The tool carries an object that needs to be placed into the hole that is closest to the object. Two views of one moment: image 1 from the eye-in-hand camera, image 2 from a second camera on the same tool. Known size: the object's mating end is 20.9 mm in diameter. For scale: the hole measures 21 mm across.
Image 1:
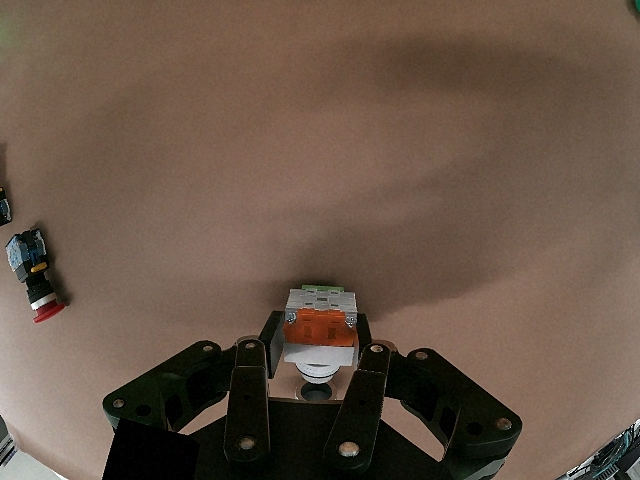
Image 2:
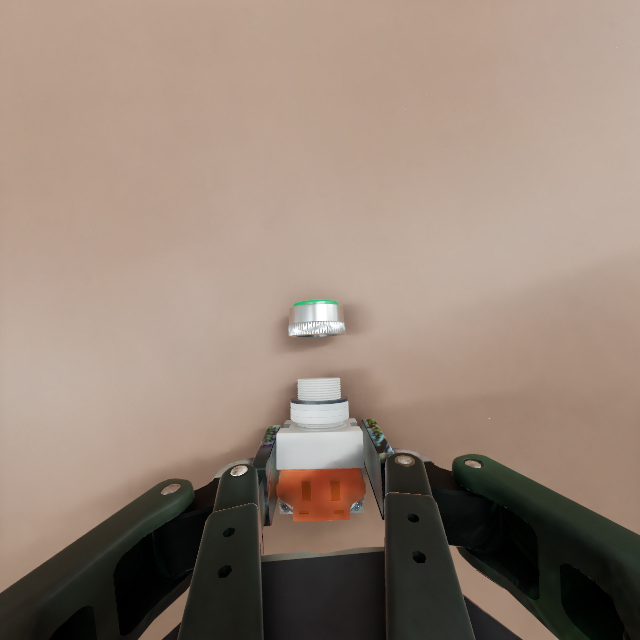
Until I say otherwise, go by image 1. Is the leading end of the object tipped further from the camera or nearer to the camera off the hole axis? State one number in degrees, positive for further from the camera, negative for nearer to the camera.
4.3
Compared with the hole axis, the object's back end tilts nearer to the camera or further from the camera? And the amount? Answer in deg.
nearer, 4.3 deg
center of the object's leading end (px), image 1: [317, 371]
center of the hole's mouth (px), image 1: [316, 391]
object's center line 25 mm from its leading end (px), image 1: [319, 342]
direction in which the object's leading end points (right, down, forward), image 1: [-0.05, 0.93, 0.36]
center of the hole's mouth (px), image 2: [317, 335]
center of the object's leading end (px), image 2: [318, 378]
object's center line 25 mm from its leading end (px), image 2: [320, 432]
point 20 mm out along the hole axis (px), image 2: [318, 375]
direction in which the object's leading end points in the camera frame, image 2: [-0.03, -0.98, 0.18]
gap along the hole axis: 21.1 mm
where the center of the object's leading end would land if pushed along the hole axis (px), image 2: [317, 335]
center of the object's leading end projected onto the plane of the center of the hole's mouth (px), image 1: [316, 393]
